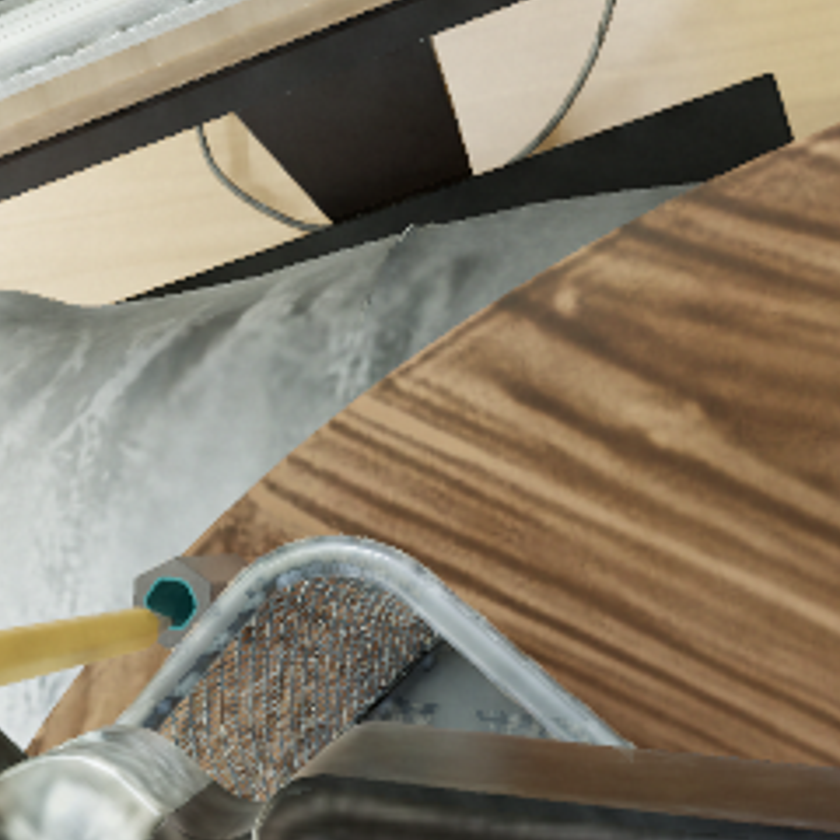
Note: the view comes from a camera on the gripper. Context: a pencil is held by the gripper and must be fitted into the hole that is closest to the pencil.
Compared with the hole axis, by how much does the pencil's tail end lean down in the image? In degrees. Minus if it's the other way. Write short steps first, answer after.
Leading end at (171, 621)
50 mm back along its center line: (64, 644)
If it were straight, that would be at (65, 641)
The difference has a component of 2.5 px down in the image
At about 6.88 px/mm, that's 2.5 / 6.88 = 0.4 mm
Its tail end leans asin(0.4 / 50) = 0° that way
Answer: 0

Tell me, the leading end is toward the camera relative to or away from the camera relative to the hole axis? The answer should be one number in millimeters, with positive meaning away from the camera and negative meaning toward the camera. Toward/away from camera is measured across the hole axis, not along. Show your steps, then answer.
Leading end at (171, 621), hole at (170, 603)
Gap along the axis ≈ 7.2 mm
Pushed straight in, it lands at (183, 619)
Its miss has a component of 10.2 px toward the camera
Scale that way ≈ 5.06 px/mm
Offset = 10.2 / 5.06 = 2.0 mm
Answer: -2.0

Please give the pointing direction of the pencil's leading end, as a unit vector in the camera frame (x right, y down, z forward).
[0.31, 0.00, 0.95]
